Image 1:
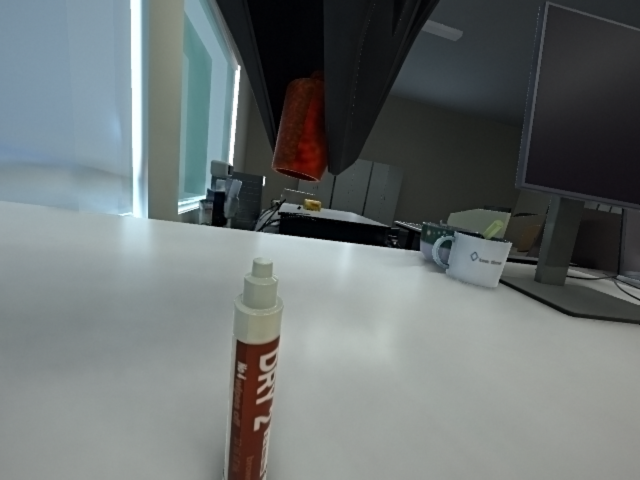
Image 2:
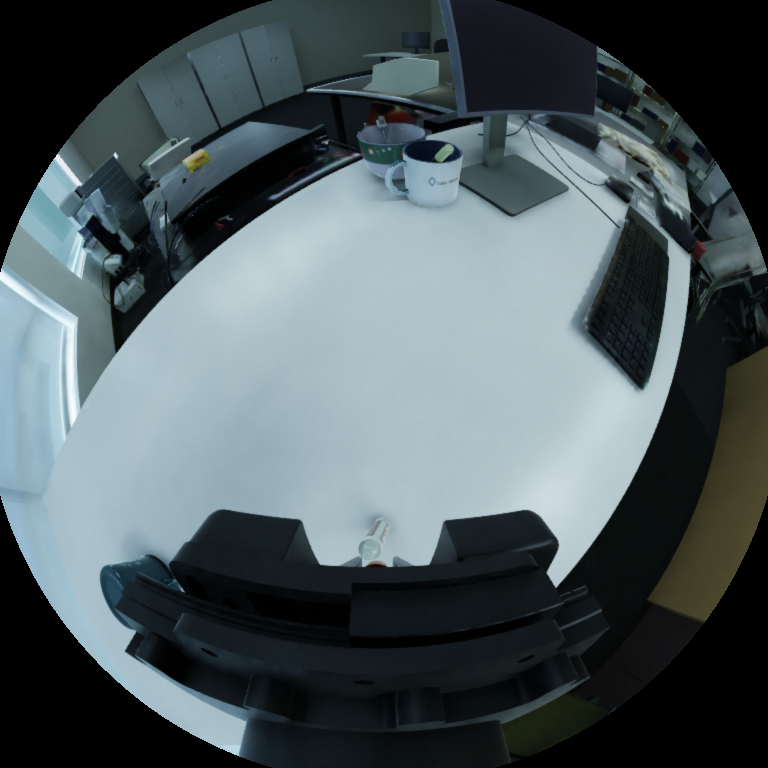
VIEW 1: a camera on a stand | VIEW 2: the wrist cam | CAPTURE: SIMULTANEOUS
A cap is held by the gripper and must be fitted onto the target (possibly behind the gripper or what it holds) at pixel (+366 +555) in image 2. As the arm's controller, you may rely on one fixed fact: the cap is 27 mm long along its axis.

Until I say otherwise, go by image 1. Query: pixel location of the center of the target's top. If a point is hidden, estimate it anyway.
(263, 260)
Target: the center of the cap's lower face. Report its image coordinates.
(296, 175)
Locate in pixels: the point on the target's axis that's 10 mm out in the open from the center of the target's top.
(266, 231)
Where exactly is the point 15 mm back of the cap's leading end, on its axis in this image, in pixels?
(309, 122)
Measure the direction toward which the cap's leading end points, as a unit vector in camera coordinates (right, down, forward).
[-0.25, 0.96, 0.11]
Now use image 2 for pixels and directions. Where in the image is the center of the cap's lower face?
(377, 571)
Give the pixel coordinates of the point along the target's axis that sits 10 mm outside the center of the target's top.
(364, 560)
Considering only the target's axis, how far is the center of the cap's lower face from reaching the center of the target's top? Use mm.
29.2 mm
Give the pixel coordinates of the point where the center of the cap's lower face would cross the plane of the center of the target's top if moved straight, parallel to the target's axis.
(381, 557)
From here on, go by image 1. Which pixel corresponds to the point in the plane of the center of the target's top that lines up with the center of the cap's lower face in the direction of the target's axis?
(283, 270)
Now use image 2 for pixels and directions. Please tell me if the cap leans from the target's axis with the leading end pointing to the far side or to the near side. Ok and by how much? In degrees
8° to the far side
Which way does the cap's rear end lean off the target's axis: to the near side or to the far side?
Near side
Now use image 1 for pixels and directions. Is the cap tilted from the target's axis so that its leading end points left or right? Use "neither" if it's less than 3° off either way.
Left
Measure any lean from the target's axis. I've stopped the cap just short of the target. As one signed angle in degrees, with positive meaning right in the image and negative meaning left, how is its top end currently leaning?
6°
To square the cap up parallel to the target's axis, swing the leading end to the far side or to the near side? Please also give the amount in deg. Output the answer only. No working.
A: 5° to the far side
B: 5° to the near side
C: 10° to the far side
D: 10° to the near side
A
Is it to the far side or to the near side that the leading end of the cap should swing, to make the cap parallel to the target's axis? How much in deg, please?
5° to the far side
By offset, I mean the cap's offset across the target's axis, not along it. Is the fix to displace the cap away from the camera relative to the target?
Yes
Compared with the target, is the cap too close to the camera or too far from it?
Too close
